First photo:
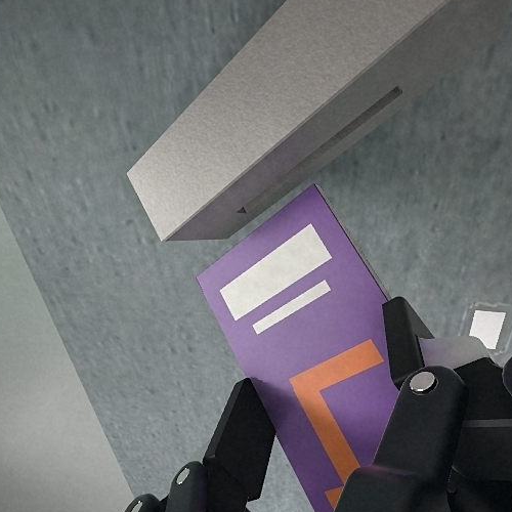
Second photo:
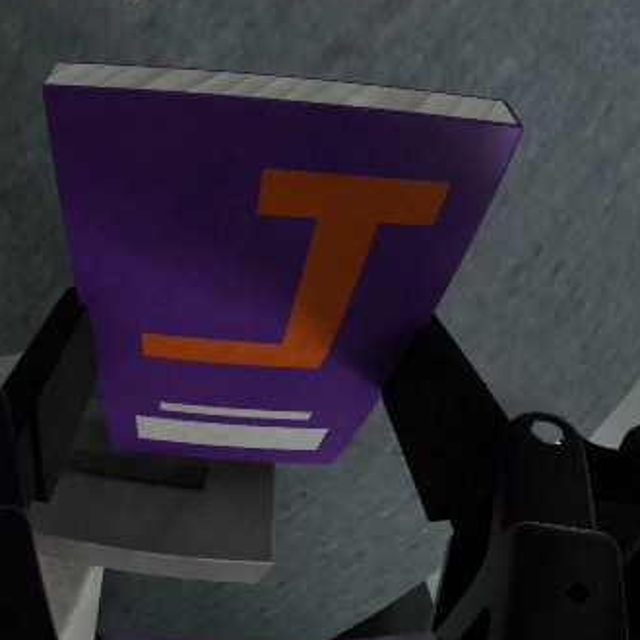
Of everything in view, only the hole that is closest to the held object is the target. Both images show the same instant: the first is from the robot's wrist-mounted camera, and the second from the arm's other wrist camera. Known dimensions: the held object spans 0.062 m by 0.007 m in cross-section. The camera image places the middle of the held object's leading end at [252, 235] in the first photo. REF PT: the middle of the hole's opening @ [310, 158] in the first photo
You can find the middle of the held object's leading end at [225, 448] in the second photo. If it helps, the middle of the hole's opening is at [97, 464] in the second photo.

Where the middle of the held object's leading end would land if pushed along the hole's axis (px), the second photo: [221, 459]

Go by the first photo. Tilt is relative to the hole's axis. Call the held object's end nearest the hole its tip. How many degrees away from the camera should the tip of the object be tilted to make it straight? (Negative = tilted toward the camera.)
-5°

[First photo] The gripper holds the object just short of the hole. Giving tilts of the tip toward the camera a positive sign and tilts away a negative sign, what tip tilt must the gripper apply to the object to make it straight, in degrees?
+5°
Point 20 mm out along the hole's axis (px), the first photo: [341, 210]

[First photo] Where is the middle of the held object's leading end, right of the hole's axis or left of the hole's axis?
Left

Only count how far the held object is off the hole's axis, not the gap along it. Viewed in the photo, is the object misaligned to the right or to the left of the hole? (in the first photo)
Left
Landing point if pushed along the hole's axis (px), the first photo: [243, 218]
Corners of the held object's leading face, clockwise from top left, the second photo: [116, 426], [333, 442], [334, 464], [111, 448]
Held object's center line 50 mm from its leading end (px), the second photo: [245, 359]
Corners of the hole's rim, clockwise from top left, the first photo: [235, 212], [400, 83], [403, 92], [246, 213]

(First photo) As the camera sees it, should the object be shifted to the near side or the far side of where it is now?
the near side
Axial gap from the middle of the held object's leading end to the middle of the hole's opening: 7.7 mm

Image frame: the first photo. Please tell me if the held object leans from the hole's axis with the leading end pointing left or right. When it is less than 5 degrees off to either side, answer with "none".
none
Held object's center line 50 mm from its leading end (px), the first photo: [317, 351]
